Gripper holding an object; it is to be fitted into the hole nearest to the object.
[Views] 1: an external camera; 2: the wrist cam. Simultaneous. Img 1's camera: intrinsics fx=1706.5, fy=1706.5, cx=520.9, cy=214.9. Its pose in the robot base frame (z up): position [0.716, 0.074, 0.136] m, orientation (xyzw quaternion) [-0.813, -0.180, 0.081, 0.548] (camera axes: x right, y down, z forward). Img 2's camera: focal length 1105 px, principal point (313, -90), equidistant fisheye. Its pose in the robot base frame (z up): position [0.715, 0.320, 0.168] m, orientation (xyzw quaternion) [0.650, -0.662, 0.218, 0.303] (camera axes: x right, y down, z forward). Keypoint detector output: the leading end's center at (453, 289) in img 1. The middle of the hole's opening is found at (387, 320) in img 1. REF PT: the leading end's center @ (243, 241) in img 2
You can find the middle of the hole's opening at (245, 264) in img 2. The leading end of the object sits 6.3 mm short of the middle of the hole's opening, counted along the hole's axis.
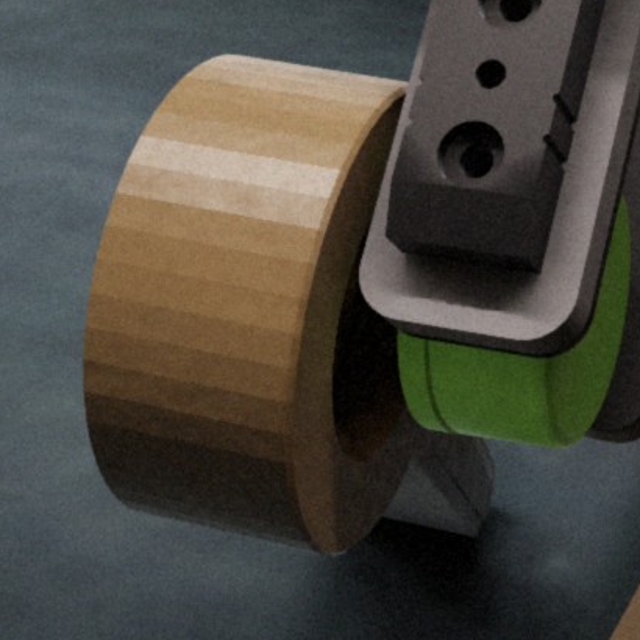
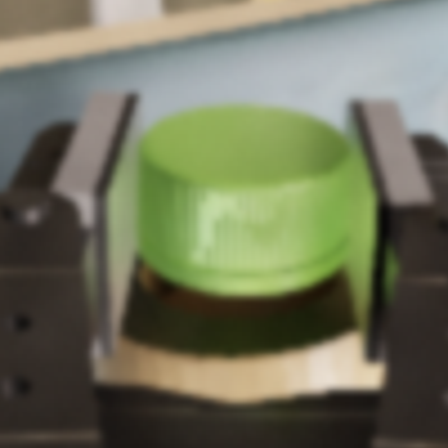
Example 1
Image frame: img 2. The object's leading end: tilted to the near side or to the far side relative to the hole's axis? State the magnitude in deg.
1° to the far side
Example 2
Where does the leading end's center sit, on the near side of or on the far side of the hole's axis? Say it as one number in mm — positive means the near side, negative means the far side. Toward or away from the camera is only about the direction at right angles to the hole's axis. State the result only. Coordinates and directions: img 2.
4.7
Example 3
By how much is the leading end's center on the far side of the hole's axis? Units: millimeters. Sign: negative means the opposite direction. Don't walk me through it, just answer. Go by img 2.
-4.7
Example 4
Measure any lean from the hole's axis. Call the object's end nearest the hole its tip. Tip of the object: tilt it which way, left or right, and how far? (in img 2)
5° to the right
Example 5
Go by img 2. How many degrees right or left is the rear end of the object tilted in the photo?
5° right.
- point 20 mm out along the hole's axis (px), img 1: (565, 355)
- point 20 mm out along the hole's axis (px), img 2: (235, 141)
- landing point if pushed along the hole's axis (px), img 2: (246, 279)
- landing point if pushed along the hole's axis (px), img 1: (398, 279)
